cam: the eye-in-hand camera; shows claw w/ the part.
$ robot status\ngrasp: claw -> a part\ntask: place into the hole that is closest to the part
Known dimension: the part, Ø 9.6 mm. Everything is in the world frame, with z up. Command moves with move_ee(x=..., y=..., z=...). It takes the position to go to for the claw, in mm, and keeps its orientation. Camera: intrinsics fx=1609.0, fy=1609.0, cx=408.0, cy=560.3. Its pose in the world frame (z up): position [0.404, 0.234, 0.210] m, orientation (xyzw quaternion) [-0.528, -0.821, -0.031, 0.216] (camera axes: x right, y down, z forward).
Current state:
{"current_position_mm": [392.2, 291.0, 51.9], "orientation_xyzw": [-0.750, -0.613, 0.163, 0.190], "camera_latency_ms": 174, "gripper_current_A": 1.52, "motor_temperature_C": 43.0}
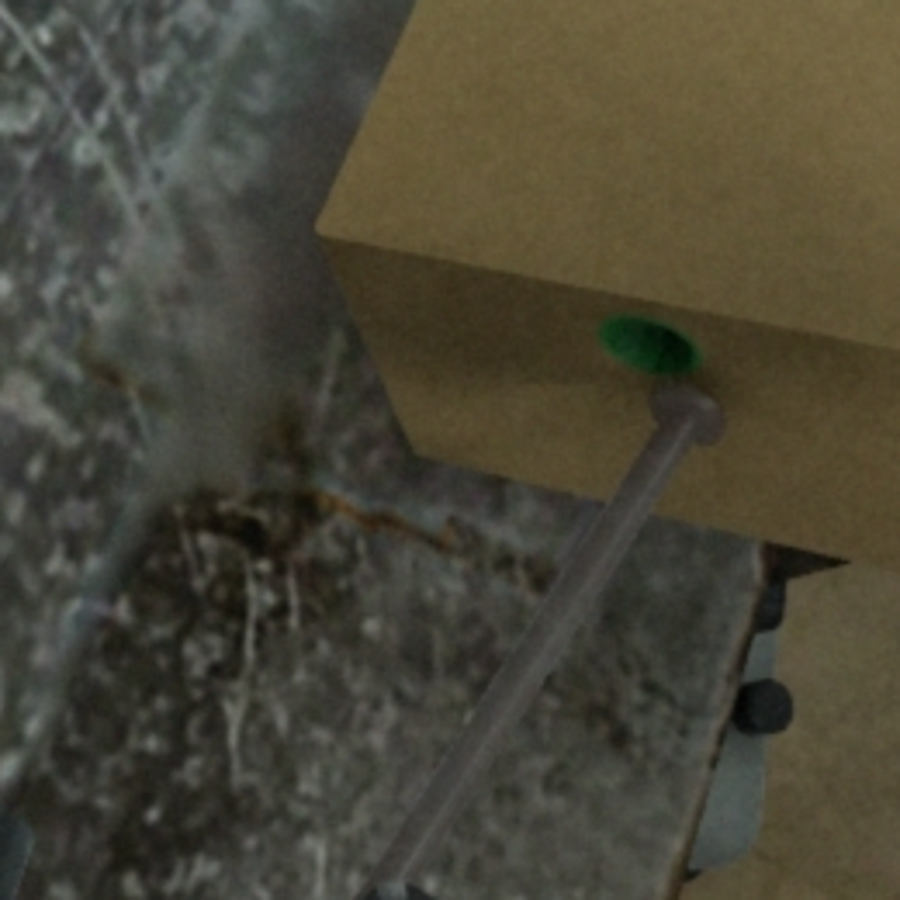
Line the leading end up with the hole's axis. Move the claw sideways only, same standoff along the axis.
move_ee(x=392.2, y=282.7, z=53.3)
